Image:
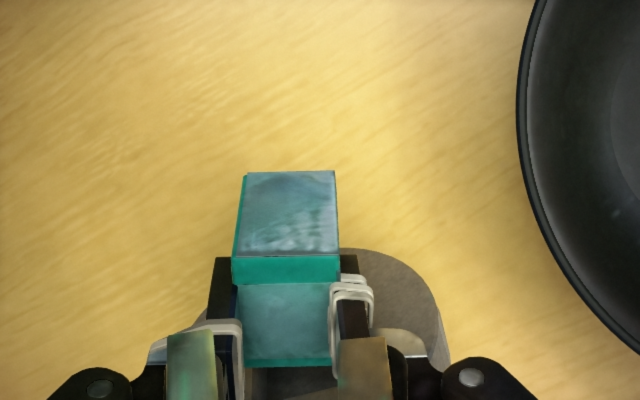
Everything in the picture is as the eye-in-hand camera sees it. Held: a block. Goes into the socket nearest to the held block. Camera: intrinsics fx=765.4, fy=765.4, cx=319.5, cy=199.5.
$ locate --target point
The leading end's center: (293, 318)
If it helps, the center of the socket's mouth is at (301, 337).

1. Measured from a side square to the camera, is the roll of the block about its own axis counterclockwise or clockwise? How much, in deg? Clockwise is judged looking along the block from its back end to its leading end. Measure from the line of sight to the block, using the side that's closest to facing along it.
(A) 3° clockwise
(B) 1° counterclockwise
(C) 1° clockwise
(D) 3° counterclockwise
A
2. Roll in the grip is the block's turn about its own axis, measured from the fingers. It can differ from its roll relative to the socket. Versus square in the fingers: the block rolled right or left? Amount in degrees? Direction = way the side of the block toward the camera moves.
Left, 1°
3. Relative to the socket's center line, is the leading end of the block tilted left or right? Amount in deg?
Left, 15°
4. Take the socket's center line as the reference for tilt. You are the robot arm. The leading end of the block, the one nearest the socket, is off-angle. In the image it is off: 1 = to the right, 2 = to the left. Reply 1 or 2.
2
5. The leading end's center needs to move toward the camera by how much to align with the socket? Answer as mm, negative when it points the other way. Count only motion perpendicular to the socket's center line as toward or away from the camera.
0
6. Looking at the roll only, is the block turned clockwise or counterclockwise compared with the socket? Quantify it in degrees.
Clockwise, 2°
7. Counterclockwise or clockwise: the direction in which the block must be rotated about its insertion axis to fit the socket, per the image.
counterclockwise
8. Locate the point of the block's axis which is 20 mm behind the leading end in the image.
(290, 263)
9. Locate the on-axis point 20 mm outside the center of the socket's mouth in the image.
(279, 288)
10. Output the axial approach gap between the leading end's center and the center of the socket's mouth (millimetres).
8 mm
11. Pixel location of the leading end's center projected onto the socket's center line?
(293, 319)
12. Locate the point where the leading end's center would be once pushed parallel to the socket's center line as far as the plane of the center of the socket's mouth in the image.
(301, 337)
